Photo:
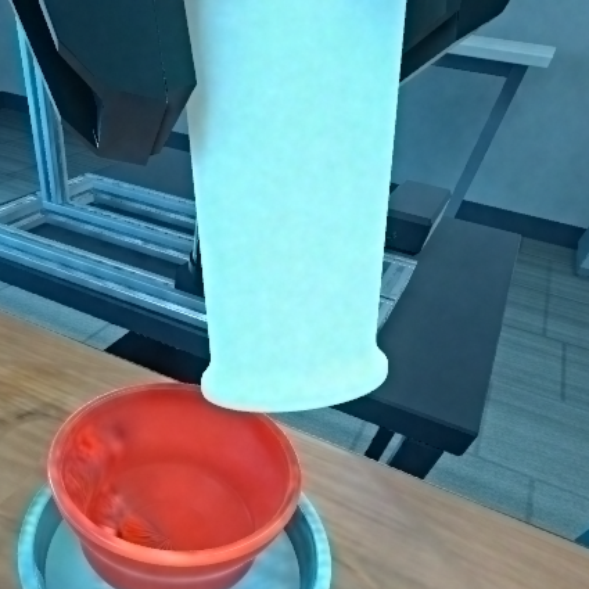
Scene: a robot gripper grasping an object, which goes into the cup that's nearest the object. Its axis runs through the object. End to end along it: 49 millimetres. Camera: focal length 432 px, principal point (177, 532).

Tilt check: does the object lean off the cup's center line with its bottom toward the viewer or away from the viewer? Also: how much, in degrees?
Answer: toward, 16°
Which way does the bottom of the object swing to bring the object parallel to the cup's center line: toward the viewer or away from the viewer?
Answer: away
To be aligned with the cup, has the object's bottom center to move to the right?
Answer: no
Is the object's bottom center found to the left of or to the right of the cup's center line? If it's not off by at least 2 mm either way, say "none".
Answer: right
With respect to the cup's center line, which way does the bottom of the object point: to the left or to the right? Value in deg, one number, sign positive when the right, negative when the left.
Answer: +16
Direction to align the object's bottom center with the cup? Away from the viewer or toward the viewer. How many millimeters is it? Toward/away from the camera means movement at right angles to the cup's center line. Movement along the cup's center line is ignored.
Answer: toward, 7 mm
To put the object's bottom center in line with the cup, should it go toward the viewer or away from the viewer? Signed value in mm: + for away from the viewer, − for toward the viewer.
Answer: -7
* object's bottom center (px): (289, 381)
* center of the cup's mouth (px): (176, 455)
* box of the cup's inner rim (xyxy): [59, 386, 291, 549]
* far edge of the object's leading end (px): (293, 358)
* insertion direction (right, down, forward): [-0.07, 0.60, 0.80]
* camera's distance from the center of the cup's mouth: 8.2 cm
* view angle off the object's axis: 73°
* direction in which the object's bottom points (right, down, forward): [0.15, 0.82, 0.56]
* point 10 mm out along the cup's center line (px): (181, 411)
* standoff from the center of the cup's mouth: 15 mm
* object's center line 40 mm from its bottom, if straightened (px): (410, 1)
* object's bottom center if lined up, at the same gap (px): (183, 385)
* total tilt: 23°
